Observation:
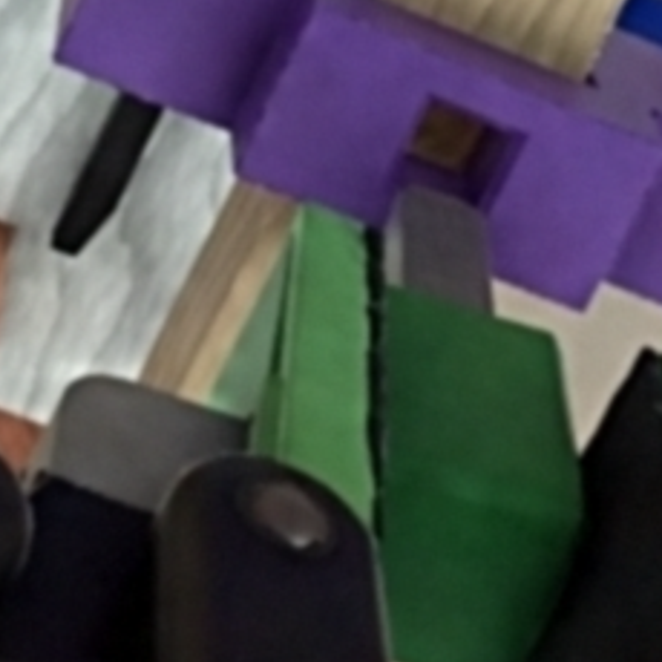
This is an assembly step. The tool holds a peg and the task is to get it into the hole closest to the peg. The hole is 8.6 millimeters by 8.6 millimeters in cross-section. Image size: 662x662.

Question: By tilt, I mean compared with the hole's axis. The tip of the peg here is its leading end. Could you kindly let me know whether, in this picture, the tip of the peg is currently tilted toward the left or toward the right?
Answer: The tip is tilted toward the right.
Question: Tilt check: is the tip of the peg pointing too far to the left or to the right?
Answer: right
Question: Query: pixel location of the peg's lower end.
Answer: (427, 215)
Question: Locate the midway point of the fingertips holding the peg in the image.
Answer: (458, 402)
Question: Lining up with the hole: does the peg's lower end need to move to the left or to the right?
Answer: right
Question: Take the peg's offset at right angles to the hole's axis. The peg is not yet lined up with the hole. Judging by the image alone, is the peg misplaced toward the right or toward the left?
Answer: Toward the left
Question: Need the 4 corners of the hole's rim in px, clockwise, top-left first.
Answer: (429, 99), (521, 137), (476, 225), (384, 188)
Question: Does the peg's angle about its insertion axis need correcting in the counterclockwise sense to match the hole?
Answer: No.
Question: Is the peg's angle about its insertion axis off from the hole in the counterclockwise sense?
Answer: Yes.
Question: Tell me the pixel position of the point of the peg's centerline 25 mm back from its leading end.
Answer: (434, 366)
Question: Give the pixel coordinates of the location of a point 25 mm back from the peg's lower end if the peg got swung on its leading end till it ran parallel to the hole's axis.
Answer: (462, 360)
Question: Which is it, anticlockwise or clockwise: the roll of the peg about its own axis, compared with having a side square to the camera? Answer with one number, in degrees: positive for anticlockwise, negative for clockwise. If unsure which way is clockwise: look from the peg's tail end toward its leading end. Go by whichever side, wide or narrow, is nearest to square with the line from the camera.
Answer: -21
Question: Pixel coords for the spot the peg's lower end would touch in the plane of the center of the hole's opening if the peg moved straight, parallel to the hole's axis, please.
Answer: (422, 198)
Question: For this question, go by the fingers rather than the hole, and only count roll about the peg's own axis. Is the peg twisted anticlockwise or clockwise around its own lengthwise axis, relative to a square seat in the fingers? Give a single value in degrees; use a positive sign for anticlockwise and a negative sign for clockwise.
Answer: 7
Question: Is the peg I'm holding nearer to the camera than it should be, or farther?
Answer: It's farther than it should be.
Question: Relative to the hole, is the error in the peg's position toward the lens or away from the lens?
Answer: Away from the lens
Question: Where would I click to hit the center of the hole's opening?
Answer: (453, 162)
